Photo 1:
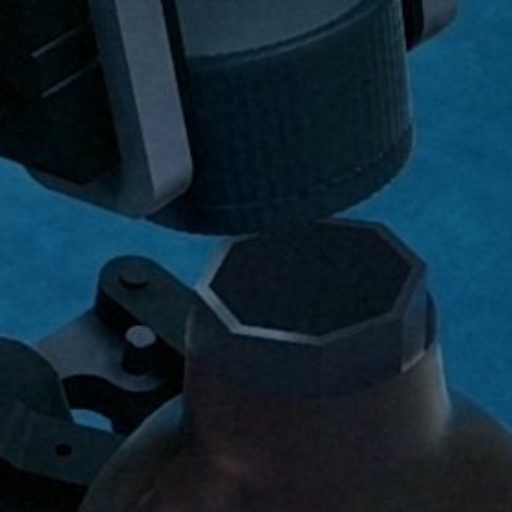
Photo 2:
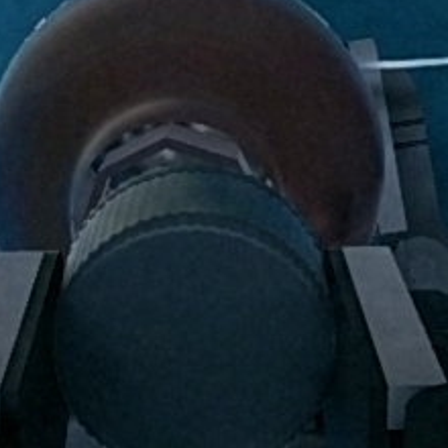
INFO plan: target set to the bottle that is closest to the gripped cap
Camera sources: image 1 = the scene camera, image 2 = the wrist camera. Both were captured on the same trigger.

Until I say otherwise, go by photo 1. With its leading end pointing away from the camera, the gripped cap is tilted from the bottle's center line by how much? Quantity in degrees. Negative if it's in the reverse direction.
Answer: -5
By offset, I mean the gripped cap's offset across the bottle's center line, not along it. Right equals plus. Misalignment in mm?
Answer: -4.1 mm
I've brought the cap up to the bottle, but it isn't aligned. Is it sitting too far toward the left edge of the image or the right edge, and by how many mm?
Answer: The left edge, 4.1 mm
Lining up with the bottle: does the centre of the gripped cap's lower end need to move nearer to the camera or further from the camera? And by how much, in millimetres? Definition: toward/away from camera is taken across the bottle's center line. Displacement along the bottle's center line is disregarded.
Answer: nearer, 0.4 mm
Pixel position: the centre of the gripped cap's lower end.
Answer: (265, 162)
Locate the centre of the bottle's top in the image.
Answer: (308, 276)
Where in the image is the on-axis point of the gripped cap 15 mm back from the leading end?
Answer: (247, 29)
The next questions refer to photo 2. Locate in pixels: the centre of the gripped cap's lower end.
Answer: (195, 286)
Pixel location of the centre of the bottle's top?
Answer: (175, 233)
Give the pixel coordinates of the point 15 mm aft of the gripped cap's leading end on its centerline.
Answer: (193, 338)
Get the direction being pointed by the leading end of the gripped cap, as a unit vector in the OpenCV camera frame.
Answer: [0.02, -0.22, 0.97]
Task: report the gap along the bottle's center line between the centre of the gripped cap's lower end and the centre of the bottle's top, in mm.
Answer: 14.6 mm
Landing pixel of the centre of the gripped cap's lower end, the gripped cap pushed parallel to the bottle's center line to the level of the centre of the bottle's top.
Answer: (196, 258)
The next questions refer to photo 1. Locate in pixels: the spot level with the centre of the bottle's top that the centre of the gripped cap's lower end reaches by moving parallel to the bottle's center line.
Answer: (270, 276)
